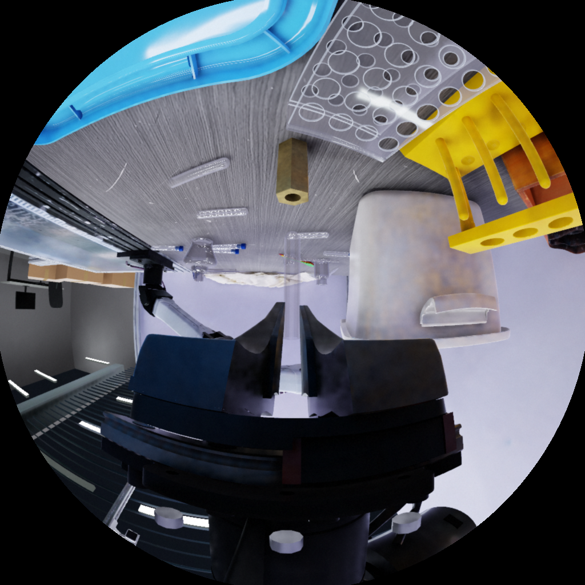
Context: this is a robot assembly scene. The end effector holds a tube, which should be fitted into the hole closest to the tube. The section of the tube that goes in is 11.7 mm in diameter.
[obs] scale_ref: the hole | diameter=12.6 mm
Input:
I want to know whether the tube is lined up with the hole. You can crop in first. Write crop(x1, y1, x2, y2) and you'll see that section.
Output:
crop(220, 150, 350, 280)
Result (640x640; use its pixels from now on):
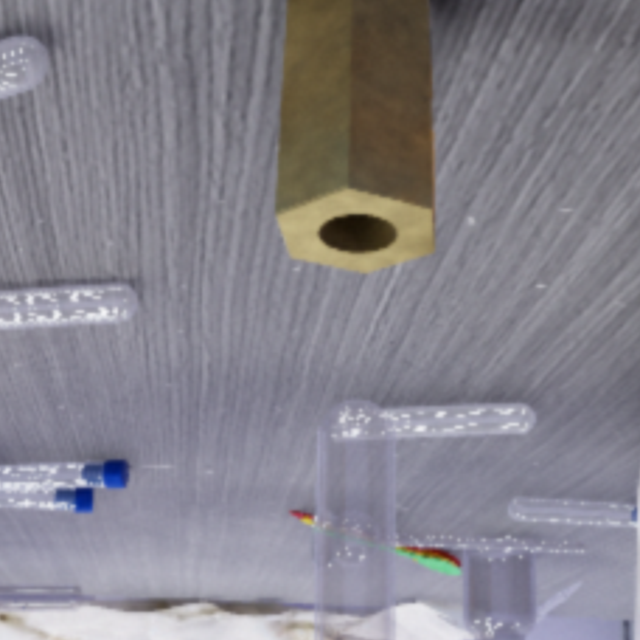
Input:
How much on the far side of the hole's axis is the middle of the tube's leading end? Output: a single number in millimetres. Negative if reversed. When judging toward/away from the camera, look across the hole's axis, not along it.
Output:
0.5
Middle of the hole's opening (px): (358, 234)
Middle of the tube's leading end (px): (356, 401)
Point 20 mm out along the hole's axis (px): (356, 346)
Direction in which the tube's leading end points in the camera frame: [0.01, -1.00, 0.00]
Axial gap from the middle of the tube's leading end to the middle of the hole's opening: 29.0 mm
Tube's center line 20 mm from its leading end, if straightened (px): (355, 529)
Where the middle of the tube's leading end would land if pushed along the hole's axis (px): (359, 235)
